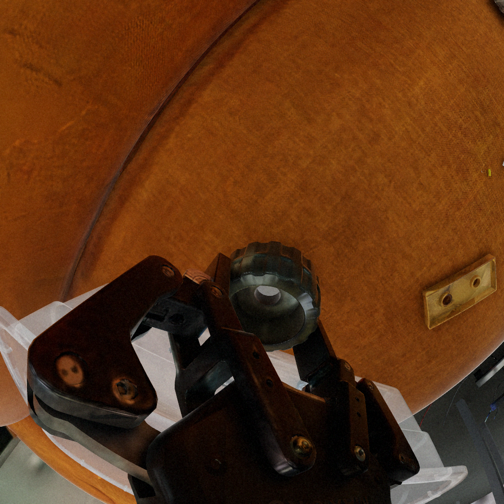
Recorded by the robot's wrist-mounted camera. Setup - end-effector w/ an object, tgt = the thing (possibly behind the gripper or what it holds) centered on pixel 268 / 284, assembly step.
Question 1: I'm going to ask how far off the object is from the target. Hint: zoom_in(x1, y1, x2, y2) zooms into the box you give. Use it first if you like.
zoom_in(200, 200, 350, 350)
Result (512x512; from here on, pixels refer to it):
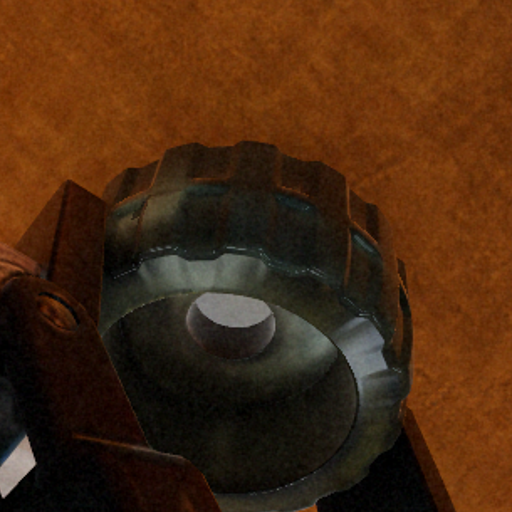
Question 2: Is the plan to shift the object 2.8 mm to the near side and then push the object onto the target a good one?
Not yet. That move goes the wrong way. Tilt the object's tail end 8° to the near side, pivoting on its leading end. Move the object 2.8 mm to the far side. Then push it straight on.
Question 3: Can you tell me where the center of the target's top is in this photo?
x=232, y=288
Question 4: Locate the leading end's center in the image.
x=235, y=291
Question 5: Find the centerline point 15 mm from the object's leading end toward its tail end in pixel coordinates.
x=227, y=344
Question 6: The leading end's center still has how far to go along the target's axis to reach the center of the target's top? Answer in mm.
5.9 mm
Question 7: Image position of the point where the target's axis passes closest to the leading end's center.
x=230, y=304
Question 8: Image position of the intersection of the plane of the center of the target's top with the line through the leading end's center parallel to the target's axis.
x=237, y=276
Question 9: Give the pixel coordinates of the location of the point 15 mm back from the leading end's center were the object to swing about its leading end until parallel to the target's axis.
x=229, y=333
